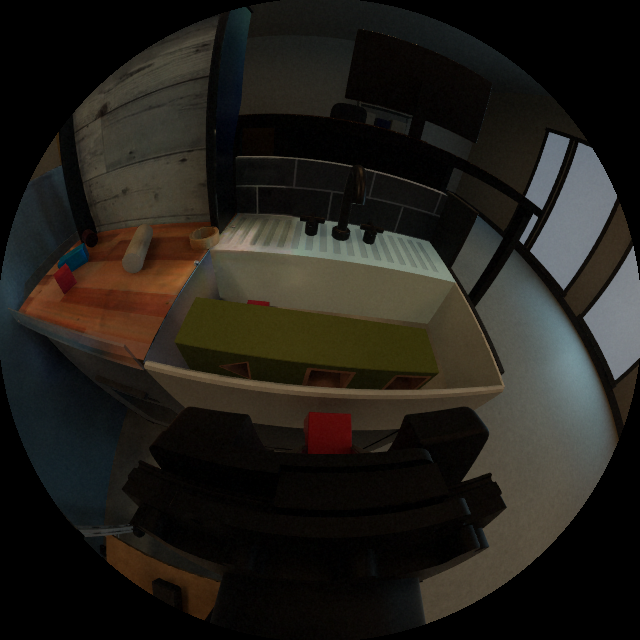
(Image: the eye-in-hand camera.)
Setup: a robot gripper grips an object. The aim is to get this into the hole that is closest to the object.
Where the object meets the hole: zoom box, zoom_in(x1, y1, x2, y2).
zoom_in(270, 330, 410, 470)
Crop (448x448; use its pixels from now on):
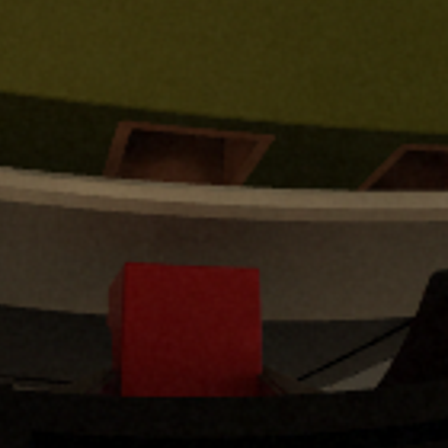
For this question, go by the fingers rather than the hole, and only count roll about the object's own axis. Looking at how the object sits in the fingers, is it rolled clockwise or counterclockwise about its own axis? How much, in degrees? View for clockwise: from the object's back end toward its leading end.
13 degrees clockwise
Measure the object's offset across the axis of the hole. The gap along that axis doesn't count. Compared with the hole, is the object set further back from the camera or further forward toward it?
Further forward
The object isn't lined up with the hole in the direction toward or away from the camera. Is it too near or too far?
Too near
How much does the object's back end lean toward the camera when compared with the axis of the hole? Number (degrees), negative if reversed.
-5
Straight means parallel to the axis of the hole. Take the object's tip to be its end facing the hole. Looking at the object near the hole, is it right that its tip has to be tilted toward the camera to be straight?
No
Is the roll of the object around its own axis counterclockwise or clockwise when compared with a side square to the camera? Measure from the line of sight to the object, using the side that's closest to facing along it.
Clockwise
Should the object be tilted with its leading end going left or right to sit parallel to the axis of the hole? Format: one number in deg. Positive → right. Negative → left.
0
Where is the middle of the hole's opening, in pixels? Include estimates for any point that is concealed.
(182, 162)
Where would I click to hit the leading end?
(179, 277)
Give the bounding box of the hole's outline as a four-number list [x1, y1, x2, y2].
[113, 128, 259, 189]
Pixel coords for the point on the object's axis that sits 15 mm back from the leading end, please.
(179, 342)
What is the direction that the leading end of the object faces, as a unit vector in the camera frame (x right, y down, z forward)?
[0.02, -0.80, 0.60]
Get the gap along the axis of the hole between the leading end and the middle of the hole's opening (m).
0.0325
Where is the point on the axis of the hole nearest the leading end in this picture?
(182, 285)
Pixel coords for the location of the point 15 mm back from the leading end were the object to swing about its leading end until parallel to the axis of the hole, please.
(179, 341)
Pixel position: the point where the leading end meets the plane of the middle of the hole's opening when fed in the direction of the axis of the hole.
(180, 150)
